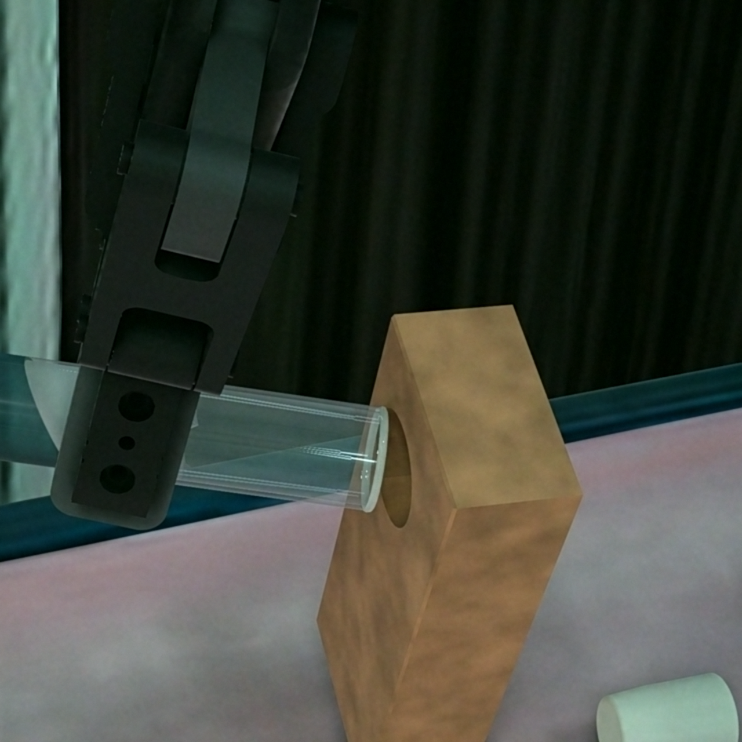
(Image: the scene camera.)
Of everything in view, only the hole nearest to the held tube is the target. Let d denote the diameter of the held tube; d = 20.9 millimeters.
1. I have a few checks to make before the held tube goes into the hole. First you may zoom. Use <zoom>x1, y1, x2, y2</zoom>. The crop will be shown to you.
<zoom>130, 260, 490, 620</zoom>
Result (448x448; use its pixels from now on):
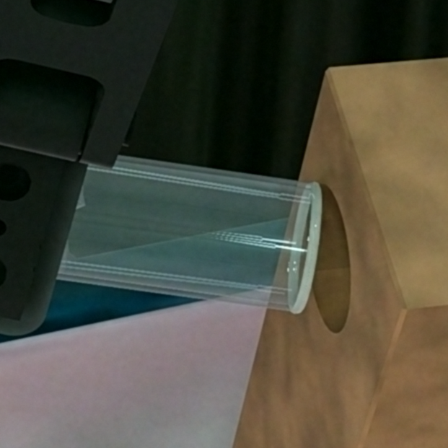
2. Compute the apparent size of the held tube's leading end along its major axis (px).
134 px
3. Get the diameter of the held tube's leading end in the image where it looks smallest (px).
17 px
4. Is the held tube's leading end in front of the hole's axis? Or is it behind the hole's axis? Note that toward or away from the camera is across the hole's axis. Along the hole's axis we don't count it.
In front
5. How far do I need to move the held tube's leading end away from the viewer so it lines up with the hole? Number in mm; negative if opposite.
+3
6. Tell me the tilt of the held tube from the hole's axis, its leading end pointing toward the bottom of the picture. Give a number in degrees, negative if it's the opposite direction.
+14
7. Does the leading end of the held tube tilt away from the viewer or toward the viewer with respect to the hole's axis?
Toward
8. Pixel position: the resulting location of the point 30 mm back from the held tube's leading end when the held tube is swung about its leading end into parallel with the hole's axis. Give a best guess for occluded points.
(121, 267)
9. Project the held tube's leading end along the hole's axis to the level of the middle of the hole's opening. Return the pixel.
(332, 245)
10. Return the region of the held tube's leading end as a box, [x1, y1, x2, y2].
[297, 181, 322, 314]
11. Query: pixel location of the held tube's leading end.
(309, 248)
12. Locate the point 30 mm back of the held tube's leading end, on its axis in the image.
(119, 221)
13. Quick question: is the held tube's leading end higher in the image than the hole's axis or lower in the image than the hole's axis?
Higher
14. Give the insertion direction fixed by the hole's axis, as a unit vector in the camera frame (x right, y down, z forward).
[0.96, -0.09, 0.27]
